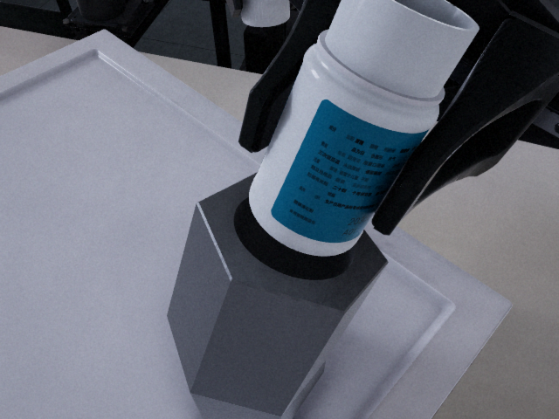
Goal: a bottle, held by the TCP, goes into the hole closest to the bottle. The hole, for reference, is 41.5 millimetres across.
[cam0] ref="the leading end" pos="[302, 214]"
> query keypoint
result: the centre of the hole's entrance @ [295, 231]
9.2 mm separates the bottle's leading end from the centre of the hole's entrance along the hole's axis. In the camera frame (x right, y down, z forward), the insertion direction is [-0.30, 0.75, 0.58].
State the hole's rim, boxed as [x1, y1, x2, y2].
[233, 192, 354, 279]
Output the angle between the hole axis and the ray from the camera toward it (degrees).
53 deg
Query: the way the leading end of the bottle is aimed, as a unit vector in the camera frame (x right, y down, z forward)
[-0.34, 0.72, 0.61]
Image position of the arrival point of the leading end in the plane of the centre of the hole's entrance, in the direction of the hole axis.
[293, 236]
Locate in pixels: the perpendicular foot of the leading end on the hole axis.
[304, 210]
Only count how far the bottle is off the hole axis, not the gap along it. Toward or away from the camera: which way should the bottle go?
Away from the camera
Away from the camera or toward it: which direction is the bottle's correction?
Away from the camera.
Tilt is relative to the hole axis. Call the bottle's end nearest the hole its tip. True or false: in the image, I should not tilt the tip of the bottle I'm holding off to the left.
True
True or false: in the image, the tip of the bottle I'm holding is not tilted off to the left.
False
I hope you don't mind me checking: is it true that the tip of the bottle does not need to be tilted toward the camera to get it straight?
No
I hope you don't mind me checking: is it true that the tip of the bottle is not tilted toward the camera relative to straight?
Yes
